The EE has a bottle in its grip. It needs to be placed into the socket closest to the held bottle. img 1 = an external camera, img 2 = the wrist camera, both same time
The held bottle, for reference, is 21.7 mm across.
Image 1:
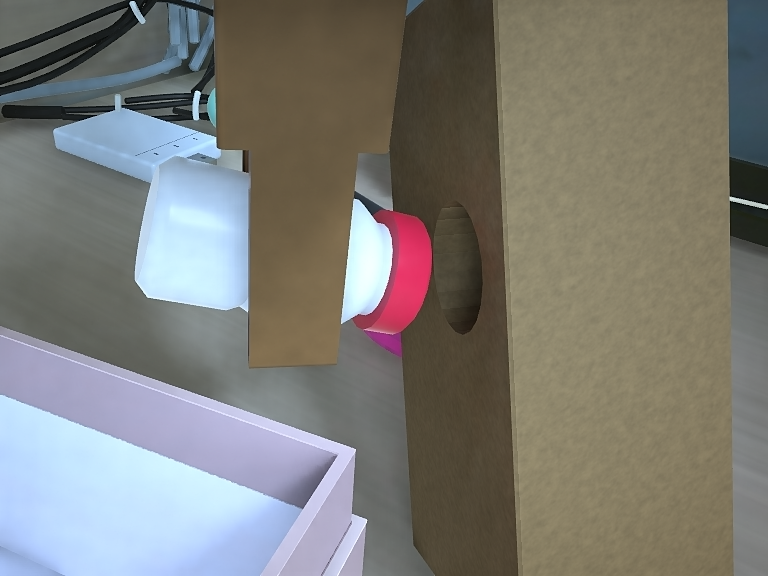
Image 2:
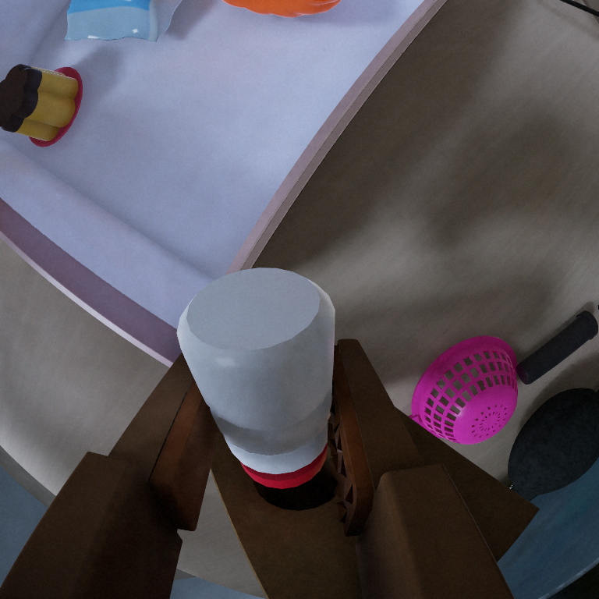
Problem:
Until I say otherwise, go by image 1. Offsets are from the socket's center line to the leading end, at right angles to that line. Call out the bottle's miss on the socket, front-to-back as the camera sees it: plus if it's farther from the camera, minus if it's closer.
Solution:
-3.2 mm

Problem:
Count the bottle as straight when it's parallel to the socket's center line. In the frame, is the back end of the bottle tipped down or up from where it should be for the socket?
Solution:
up

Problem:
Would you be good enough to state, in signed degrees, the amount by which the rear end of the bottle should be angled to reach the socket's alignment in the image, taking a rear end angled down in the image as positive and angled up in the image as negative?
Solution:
+15°

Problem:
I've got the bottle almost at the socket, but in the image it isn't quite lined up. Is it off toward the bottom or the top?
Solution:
bottom

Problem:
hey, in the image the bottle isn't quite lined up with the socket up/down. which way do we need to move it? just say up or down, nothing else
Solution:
up

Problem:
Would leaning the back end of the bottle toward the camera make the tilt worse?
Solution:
Yes

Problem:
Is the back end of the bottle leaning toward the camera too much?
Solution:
Yes

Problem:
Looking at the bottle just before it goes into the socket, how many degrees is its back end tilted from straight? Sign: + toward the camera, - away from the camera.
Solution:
+9°
